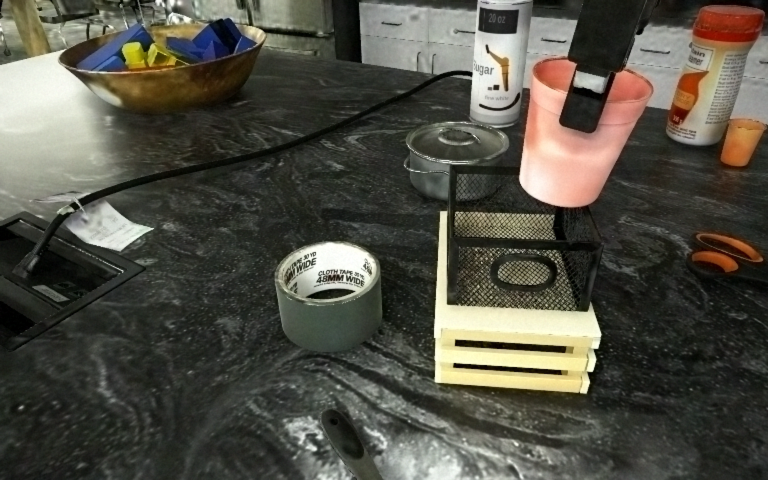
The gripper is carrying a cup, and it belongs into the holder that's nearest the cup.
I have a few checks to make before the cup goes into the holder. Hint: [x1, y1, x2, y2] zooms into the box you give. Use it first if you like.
[338, 0, 768, 430]
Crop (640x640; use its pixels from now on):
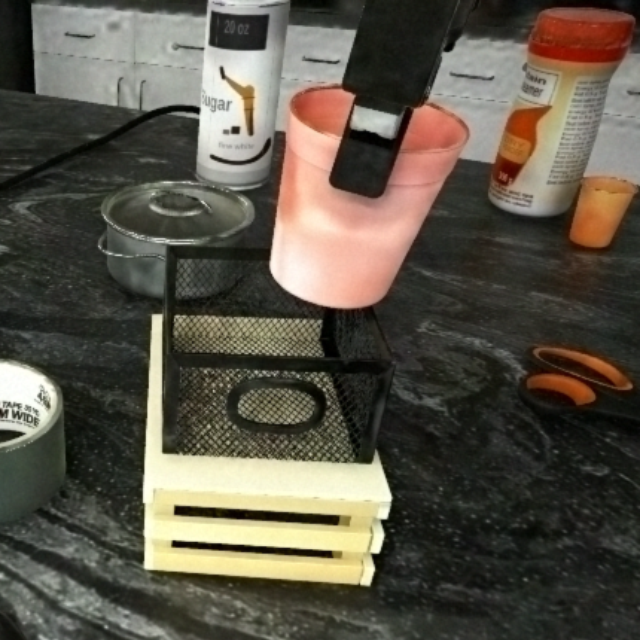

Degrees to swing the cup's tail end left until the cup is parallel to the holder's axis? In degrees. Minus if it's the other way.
+6

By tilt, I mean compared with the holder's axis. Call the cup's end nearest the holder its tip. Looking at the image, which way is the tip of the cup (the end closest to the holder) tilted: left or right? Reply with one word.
left

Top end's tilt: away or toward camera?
toward

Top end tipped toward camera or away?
toward

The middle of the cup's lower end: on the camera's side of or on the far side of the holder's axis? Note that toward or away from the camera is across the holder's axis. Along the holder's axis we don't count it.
far side
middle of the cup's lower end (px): [326, 278]
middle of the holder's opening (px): [266, 295]
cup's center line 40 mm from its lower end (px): [349, 205]
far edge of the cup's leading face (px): [329, 252]
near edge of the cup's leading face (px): [323, 308]
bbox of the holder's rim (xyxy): [169, 246, 392, 360]
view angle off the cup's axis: 61 degrees
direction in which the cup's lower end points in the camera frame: [-0.06, 0.79, 0.61]
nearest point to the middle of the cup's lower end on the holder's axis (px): [268, 285]
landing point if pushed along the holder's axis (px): [324, 289]
